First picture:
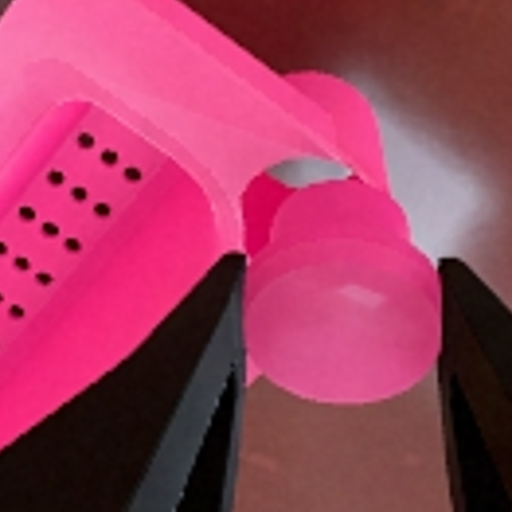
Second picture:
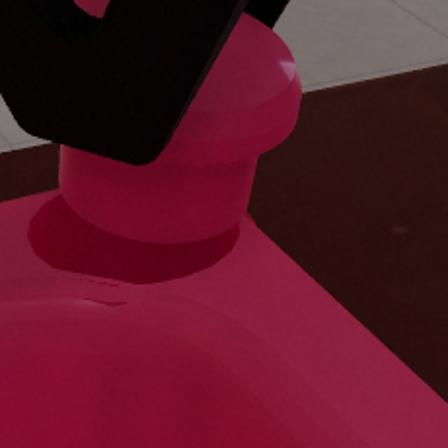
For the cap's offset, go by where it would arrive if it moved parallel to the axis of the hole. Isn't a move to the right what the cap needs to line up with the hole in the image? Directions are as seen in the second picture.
No
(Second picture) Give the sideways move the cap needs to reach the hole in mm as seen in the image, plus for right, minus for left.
-2.5 mm
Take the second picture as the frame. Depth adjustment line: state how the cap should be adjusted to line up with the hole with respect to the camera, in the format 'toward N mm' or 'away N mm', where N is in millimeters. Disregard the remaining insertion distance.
toward 4.4 mm
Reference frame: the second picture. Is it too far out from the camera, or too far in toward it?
Too far out from the camera, 4.4 mm.
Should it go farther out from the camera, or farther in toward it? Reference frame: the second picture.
Farther in toward the camera, 4.4 mm.
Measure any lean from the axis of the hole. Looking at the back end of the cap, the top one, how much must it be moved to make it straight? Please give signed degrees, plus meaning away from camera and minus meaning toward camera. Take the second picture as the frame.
+5°
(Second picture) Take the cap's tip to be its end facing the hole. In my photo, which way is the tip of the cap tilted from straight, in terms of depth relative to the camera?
Away from the camera
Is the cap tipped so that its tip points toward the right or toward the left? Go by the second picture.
Its tip points toward the left.
